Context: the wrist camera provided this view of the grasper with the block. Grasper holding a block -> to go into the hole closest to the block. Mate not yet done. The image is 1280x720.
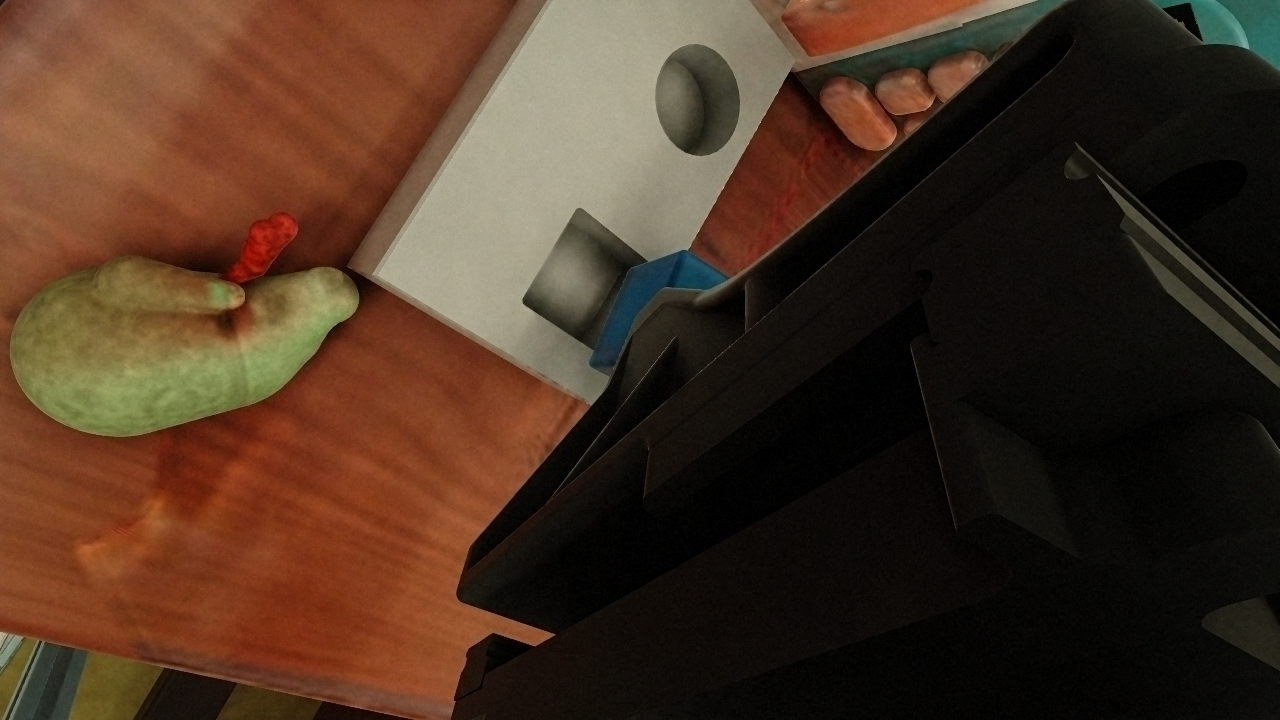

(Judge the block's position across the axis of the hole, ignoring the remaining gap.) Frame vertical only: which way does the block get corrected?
Toward the top
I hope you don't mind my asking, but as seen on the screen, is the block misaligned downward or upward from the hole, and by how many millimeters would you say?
Downward, 12 mm
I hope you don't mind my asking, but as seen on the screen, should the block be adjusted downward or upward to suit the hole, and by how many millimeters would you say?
Upward, 12 mm
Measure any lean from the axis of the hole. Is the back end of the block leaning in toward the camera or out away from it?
toward
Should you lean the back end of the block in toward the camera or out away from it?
away
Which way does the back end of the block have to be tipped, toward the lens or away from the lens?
Away from the lens
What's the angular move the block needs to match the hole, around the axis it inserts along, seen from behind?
4 degrees clockwise
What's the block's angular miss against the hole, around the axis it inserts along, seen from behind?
4 degrees counterclockwise
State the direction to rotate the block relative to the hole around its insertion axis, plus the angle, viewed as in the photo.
clockwise, 4°
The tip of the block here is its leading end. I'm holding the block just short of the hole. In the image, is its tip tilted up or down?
Down
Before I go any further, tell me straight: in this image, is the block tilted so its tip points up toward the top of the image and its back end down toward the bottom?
No
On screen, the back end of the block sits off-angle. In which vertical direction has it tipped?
Up
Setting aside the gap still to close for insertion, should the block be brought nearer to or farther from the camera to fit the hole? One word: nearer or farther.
nearer
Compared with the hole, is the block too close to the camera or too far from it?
Too far
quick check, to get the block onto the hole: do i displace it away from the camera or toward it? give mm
toward the camera, 16 mm
